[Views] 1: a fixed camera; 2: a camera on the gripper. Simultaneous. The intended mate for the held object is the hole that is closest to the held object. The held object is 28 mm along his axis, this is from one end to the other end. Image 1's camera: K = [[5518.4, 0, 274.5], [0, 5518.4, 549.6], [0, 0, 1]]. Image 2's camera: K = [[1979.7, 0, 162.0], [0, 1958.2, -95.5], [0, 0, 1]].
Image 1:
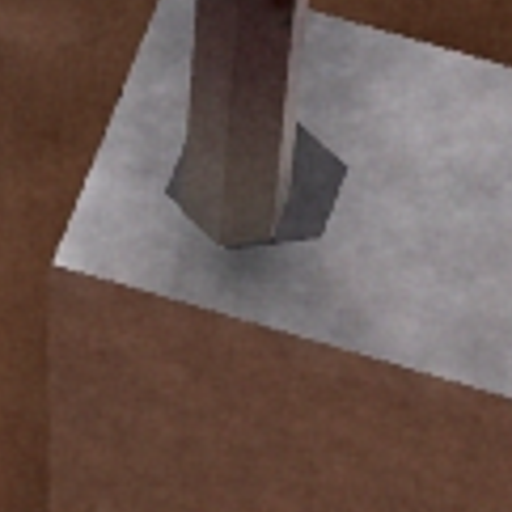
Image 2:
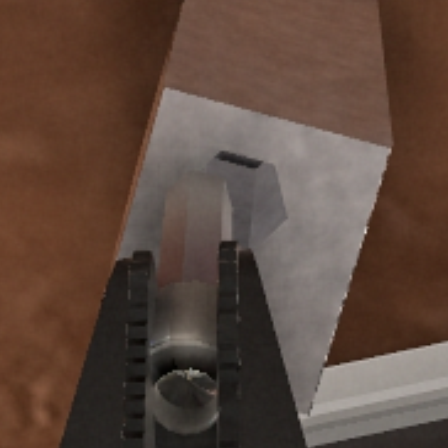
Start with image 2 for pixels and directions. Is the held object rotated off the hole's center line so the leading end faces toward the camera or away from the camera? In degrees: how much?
Toward, 1 deg
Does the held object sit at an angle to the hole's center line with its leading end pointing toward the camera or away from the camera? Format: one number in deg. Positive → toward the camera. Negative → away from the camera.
1
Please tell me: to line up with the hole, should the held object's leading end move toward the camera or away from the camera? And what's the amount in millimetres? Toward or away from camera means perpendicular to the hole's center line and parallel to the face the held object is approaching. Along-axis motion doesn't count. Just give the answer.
Away, 0.5 mm
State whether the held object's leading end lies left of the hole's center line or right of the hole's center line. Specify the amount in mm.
Left, 2.4 mm
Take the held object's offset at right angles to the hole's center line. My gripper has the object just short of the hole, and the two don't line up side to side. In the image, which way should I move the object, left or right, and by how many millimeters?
Right, 2.4 mm
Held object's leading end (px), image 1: (235, 203)
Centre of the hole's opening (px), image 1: (256, 180)
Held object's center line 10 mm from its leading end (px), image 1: (246, 61)
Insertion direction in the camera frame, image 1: [-0.04, 0.49, 0.87]
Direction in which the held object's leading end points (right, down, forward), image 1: [-0.05, 0.52, 0.86]
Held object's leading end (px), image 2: (199, 200)
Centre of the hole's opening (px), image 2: (234, 203)
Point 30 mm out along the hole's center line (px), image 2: (211, 409)
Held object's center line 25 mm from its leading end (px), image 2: (188, 373)
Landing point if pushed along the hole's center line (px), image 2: (200, 190)
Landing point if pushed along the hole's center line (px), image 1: (233, 225)
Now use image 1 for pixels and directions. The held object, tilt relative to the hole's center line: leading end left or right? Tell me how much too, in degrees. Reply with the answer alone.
Left, 1 deg
